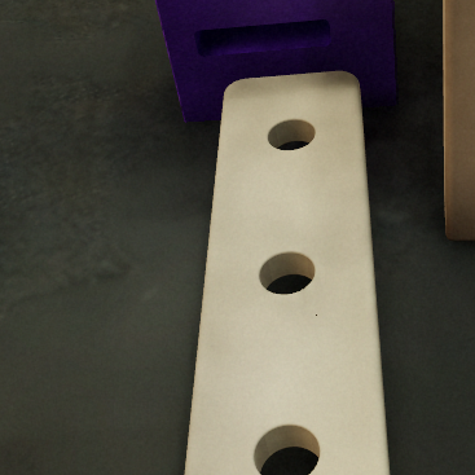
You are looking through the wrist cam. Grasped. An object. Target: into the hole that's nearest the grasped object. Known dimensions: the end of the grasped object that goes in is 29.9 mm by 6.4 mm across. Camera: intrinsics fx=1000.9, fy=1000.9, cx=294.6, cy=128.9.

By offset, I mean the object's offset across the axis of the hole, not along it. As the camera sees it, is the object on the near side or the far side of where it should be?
the far side
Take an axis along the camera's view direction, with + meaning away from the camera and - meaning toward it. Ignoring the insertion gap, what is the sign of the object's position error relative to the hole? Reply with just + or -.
+
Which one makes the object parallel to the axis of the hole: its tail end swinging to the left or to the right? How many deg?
Right, 1°
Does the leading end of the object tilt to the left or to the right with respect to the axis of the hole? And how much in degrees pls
Right, 1°
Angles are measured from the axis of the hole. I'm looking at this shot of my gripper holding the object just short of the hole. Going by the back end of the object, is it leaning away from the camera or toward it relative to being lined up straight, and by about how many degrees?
Toward the camera, 3°
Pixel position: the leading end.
[291, 83]
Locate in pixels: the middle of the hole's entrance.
[262, 38]
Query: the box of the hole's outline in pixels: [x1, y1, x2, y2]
[193, 19, 331, 56]
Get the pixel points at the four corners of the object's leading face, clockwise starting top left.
[230, 77], [349, 66], [351, 89], [234, 100]
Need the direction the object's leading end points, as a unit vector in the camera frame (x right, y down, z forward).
[0.01, -0.64, 0.77]
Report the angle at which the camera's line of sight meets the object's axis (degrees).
37°
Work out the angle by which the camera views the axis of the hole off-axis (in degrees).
37°
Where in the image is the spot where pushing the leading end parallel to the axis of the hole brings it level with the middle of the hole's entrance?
[291, 50]
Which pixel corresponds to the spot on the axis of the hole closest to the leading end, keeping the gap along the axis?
[261, 71]
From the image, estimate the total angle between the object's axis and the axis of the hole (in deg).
3°
